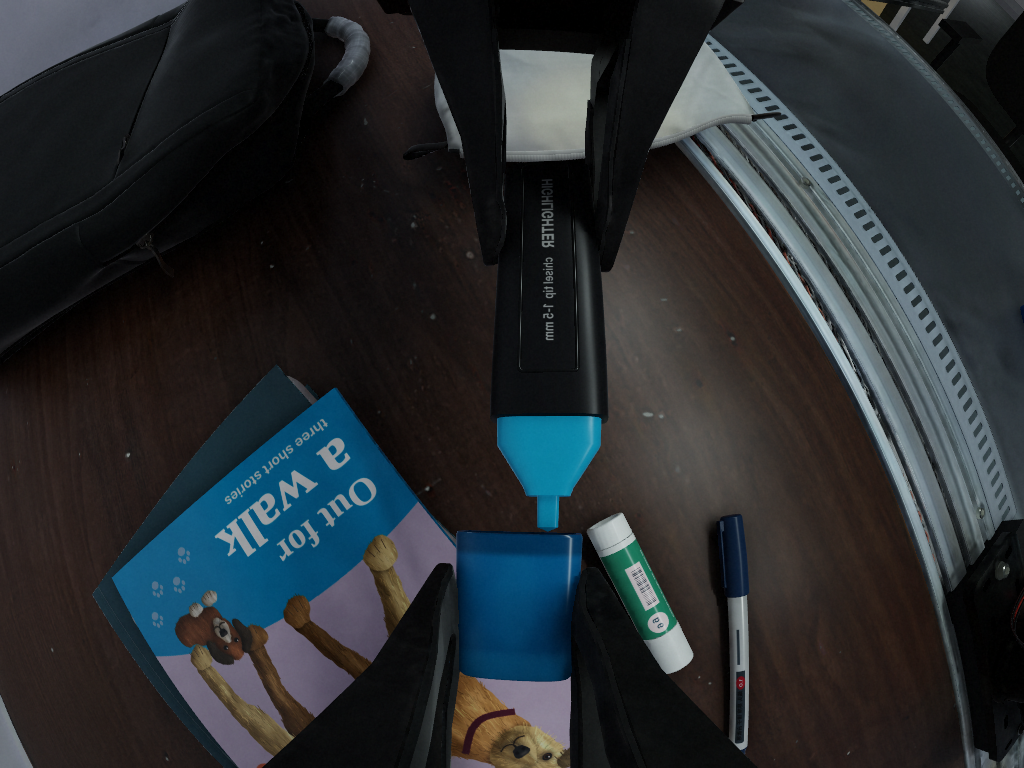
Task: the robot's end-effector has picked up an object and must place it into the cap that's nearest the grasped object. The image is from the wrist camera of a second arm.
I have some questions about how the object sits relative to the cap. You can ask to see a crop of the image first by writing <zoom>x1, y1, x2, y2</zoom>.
<zoom>350, 320, 650, 620</zoom>
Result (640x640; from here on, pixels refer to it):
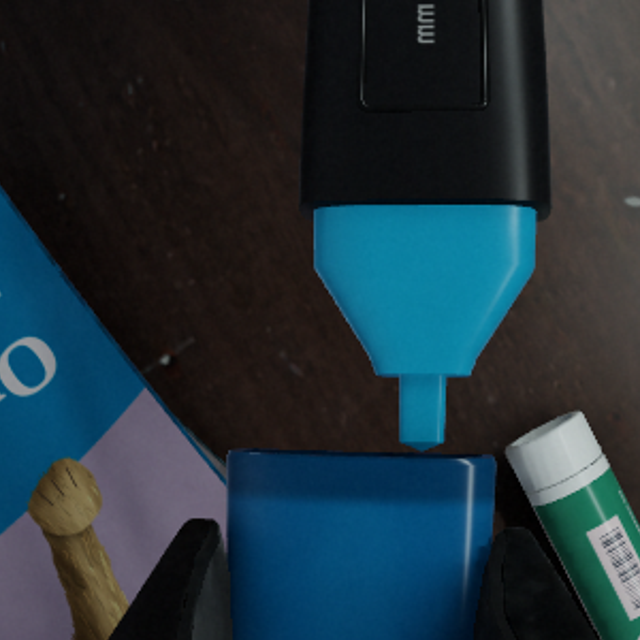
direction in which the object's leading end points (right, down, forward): [-0.03, 0.96, -0.28]
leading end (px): (421, 451)
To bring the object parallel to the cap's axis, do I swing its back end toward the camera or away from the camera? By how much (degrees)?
toward, 0.6°
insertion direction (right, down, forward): [-0.03, 0.96, -0.27]
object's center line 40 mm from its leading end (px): (425, 86)
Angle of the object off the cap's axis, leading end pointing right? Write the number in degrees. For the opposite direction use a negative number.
0.0
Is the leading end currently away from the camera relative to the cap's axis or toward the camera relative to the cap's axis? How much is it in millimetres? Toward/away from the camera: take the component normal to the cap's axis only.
Hard to tell from this view: somewhere between 7.0 mm toward and 12.0 mm away. A closer look or another angle would help.
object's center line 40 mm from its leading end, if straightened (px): (426, 84)
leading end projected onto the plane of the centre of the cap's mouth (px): (421, 454)
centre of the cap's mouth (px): (362, 454)
